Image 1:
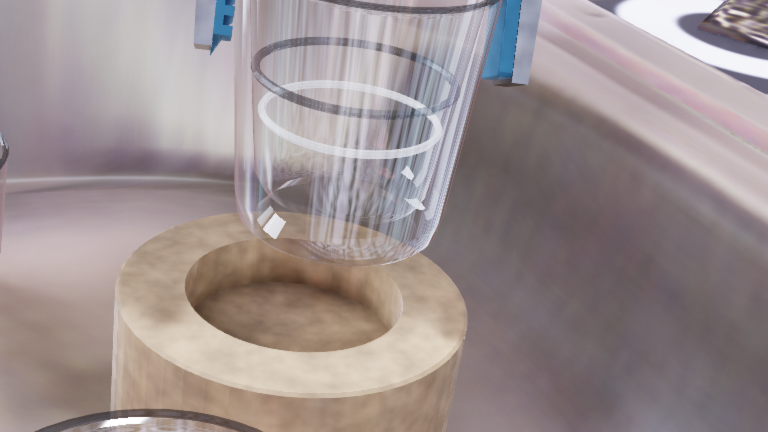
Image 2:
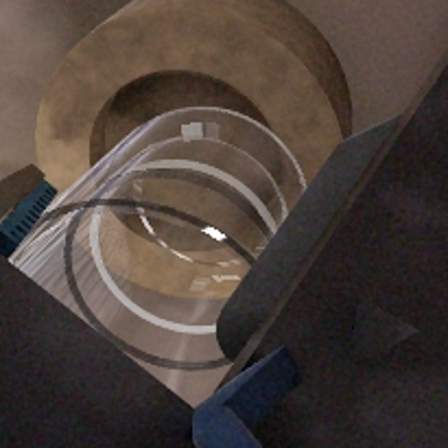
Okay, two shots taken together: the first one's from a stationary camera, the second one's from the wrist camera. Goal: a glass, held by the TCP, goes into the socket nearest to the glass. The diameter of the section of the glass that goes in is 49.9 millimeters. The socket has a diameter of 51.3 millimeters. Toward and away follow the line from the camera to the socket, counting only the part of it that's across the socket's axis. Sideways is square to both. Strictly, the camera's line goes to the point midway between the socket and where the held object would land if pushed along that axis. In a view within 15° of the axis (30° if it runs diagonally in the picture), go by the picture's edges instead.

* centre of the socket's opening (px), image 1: (295, 290)
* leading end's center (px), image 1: (336, 219)
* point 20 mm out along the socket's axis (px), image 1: (304, 215)
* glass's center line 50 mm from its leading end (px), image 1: (364, 14)
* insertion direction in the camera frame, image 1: [-0.14, 0.89, 0.44]
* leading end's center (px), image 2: (209, 197)
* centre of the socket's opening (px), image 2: (182, 165)
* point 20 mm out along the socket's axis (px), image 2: (162, 198)
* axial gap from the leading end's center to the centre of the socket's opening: 16.3 mm
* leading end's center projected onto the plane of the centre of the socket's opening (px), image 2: (222, 169)
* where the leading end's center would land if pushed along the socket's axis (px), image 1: (328, 278)

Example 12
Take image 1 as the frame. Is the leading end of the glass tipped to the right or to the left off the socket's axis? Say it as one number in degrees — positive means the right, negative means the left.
0

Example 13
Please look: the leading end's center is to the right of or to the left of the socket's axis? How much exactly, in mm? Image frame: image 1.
right, 7.5 mm

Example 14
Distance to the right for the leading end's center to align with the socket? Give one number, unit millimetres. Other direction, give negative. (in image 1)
-7.5

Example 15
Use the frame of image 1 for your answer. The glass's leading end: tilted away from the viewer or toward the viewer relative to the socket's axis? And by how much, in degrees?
0 deg

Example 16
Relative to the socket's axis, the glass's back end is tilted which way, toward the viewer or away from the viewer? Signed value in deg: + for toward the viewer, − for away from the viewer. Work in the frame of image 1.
0

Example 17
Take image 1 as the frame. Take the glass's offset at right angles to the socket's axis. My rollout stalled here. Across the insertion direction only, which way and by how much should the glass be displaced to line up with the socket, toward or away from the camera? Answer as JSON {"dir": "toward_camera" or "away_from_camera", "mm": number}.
{"dir": "toward_camera", "mm": 7.3}

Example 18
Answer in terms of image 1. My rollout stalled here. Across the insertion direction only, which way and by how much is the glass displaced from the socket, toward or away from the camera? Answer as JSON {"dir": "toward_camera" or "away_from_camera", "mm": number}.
{"dir": "away_from_camera", "mm": 7.3}
